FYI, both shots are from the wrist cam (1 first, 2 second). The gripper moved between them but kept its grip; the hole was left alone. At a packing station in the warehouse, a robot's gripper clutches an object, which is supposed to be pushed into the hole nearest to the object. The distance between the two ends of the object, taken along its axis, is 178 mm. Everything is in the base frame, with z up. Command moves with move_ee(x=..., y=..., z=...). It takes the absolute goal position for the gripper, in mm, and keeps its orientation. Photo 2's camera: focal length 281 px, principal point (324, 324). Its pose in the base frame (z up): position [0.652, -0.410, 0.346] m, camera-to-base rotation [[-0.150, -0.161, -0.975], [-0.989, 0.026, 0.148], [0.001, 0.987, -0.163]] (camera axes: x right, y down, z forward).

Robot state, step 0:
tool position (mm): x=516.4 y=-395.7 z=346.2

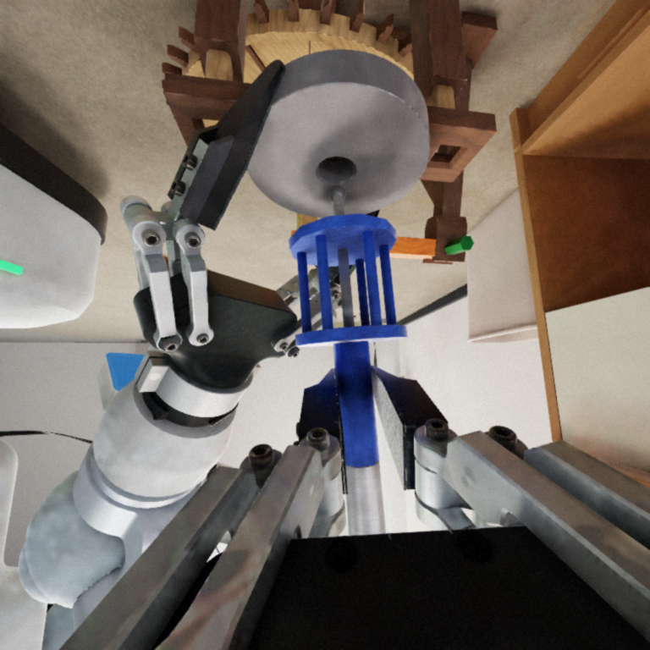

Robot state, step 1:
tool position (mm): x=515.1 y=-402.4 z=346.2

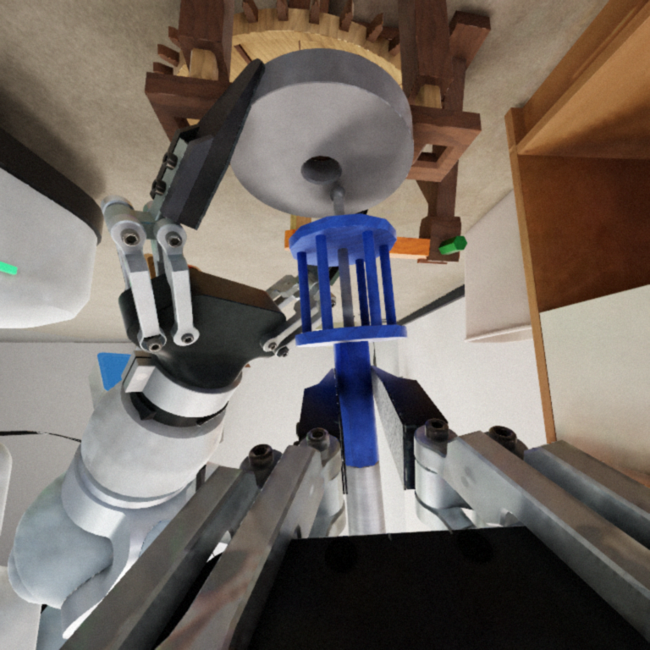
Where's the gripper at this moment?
x=515.1 y=-402.4 z=346.2
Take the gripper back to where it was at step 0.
move_ee(x=516.4, y=-395.7, z=346.2)
